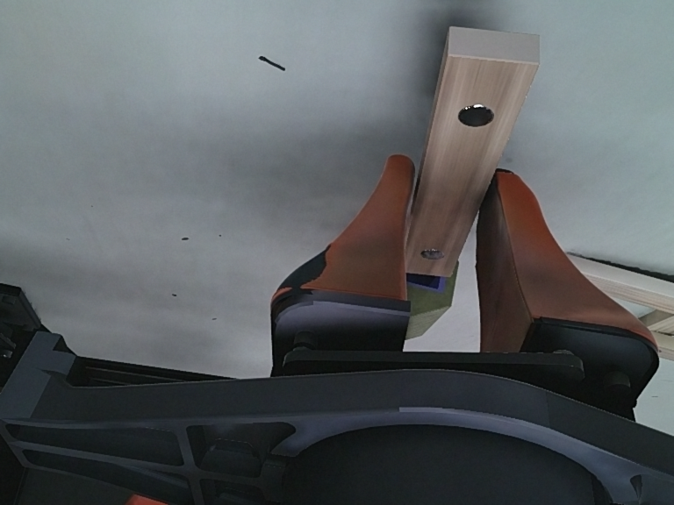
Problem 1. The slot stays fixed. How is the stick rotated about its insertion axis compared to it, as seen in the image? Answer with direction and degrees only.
counterclockwise 6 degrees
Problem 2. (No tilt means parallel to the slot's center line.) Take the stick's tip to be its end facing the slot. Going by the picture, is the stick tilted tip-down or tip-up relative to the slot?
tip-down
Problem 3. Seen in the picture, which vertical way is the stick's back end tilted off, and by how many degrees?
Up, 4°
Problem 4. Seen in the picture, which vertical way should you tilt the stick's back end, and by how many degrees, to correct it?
Down, 4°
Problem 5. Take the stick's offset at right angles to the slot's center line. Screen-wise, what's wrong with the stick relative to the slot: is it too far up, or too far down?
It's too far down on the screen.
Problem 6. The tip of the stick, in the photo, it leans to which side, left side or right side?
right
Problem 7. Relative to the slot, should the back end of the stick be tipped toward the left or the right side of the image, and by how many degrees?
Toward the right side, 6 degrees
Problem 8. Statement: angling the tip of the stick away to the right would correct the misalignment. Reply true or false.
false
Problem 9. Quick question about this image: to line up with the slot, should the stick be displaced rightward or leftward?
It should be displaced rightward.
